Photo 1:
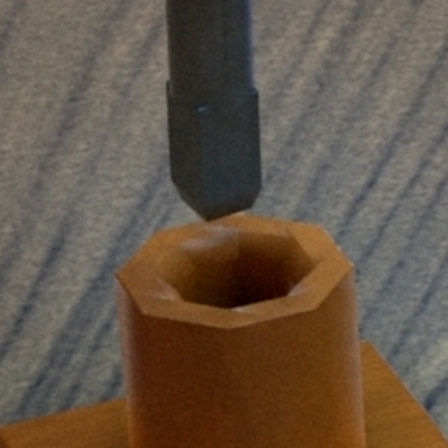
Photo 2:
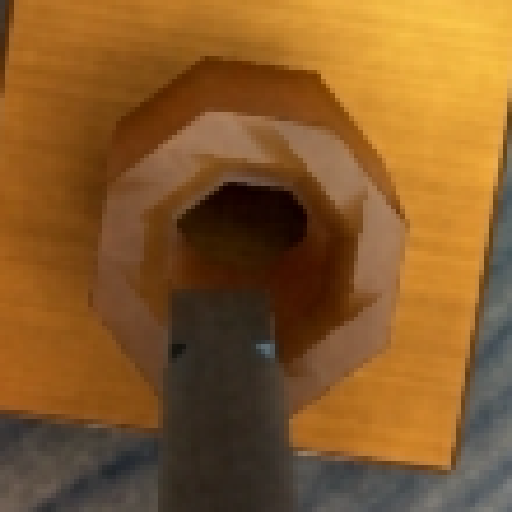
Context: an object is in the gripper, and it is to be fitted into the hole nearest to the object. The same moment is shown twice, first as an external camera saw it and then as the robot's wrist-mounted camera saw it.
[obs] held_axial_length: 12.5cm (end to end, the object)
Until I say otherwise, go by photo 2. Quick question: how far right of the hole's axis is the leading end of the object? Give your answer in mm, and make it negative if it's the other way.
-3
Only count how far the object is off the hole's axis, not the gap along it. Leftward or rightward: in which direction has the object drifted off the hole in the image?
Leftward
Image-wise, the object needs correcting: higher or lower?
Higher
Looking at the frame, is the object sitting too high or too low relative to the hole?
Too low
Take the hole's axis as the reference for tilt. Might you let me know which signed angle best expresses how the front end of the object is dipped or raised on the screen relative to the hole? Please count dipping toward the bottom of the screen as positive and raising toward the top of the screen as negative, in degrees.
-4°
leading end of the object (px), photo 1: [217, 205]
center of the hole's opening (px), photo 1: [234, 268]
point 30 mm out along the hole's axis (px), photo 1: [216, 38]
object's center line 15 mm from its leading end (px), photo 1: [212, 92]
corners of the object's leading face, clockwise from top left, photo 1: [176, 200], [228, 183], [258, 210], [205, 227]
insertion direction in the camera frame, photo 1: [0.07, 0.86, 0.51]
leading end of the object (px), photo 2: [220, 323]
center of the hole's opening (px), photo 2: [248, 266]
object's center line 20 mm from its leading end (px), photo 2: [223, 414]
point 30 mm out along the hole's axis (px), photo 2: [258, 366]
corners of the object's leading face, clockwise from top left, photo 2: [175, 283], [262, 280], [264, 363], [178, 366]
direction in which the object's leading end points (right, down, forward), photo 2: [-0.03, -0.19, 0.98]
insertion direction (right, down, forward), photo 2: [-0.03, -0.12, 0.99]
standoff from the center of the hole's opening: 10 mm
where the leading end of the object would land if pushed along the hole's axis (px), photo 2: [218, 291]
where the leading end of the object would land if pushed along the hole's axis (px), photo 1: [223, 282]
